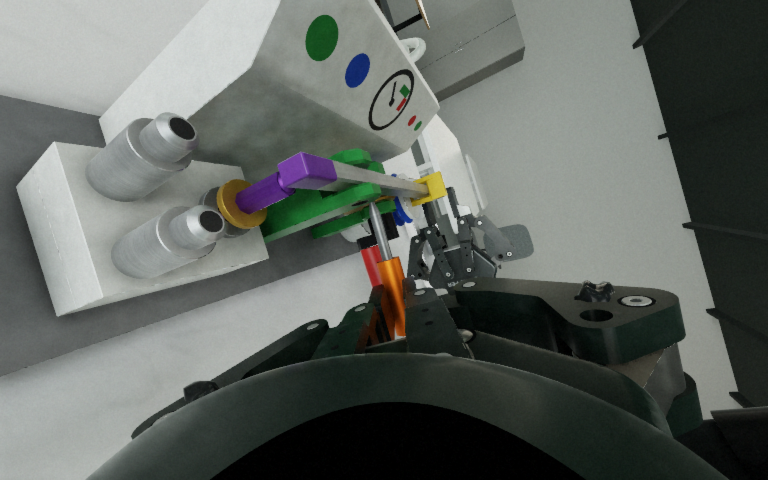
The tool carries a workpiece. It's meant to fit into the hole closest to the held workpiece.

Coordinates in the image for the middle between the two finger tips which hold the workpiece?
(398, 297)
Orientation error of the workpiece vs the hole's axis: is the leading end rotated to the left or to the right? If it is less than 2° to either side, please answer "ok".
ok
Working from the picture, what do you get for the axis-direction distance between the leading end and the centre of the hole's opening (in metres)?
0.0012
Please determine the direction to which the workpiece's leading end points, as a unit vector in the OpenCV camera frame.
[-0.27, -0.96, -0.01]
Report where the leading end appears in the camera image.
(371, 202)
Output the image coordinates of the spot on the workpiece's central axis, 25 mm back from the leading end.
(383, 245)
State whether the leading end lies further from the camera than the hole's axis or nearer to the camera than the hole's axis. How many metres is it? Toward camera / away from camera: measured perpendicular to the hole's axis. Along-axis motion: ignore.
Hard to tell from this view: probably between 0.0000 m and 0.0140 m further. A closer look or another angle would help.
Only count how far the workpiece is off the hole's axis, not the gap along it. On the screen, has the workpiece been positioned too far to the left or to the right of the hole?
It has been positioned too far to the right.
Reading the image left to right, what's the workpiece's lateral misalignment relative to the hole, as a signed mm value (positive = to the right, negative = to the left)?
+6.1 mm
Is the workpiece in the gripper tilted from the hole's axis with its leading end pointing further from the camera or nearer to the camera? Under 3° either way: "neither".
neither
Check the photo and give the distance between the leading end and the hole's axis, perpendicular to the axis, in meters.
0.0064
